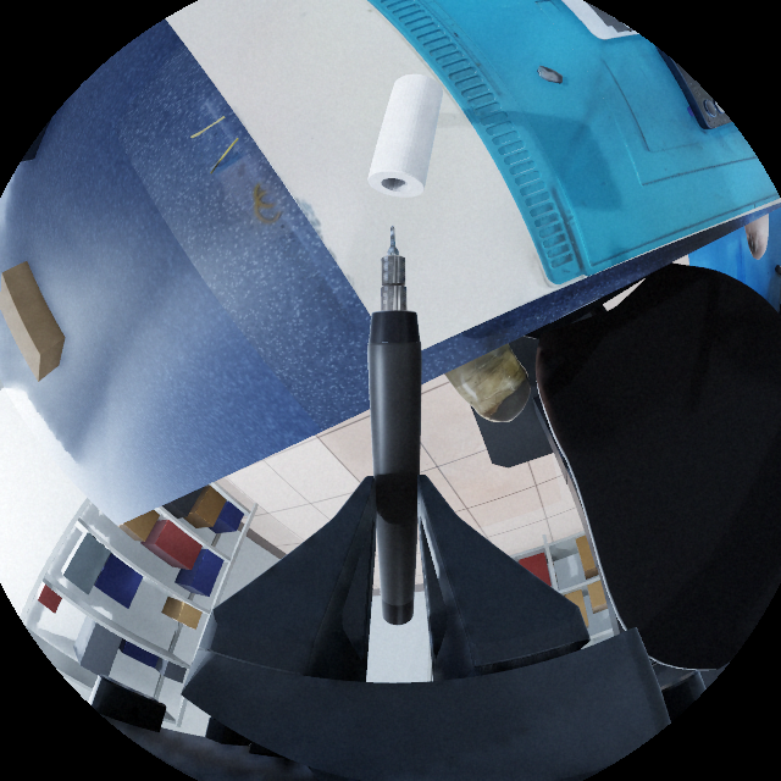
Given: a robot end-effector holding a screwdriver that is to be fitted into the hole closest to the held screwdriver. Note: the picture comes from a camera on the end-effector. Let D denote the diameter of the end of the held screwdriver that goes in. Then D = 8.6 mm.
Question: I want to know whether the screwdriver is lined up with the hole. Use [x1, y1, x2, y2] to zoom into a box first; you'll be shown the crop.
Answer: [330, 160, 490, 320]
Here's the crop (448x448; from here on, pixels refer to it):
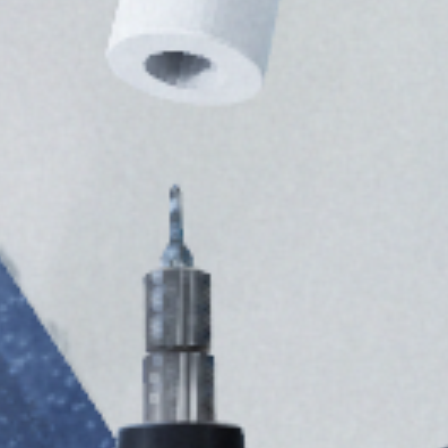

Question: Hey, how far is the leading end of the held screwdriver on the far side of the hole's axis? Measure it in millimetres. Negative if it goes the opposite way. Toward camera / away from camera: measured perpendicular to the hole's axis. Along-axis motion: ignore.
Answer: 0
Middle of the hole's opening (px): (184, 71)
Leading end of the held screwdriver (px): (175, 183)
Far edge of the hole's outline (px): (181, 88)
